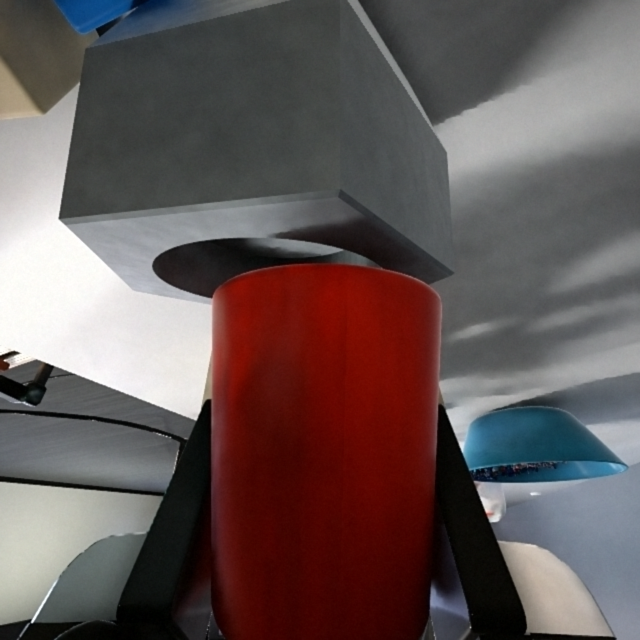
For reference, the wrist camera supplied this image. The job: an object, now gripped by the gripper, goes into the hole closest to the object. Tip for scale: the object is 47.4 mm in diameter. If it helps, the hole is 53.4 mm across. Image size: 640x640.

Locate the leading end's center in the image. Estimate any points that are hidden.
x=326, y=304
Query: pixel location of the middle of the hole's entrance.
x=275, y=284
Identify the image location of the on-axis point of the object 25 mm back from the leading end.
x=323, y=423
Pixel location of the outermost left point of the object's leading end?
x=217, y=299
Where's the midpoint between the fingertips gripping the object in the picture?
x=323, y=422
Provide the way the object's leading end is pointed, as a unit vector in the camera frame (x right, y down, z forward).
[0.02, -0.97, 0.23]
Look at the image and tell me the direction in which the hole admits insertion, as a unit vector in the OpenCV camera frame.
[0.01, -0.99, 0.16]
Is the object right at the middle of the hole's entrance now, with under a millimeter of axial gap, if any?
No
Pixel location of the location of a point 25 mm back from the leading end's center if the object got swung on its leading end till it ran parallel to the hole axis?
x=325, y=422
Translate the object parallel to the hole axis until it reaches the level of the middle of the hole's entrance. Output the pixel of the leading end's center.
x=326, y=276
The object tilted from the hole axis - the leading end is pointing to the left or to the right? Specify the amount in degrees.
Right, 1 degree
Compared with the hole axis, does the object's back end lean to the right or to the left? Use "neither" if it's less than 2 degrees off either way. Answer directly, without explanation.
neither
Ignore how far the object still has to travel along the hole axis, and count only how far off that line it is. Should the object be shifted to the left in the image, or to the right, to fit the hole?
It should be shifted to the left.
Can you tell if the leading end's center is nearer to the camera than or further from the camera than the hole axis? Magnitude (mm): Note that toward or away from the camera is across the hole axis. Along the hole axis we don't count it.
Nearer, 7.3 mm
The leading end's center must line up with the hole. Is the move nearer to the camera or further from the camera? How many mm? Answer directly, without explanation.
Further, 7.3 mm
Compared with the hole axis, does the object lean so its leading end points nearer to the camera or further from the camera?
Further
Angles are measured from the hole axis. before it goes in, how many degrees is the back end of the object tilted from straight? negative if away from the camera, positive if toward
+4°
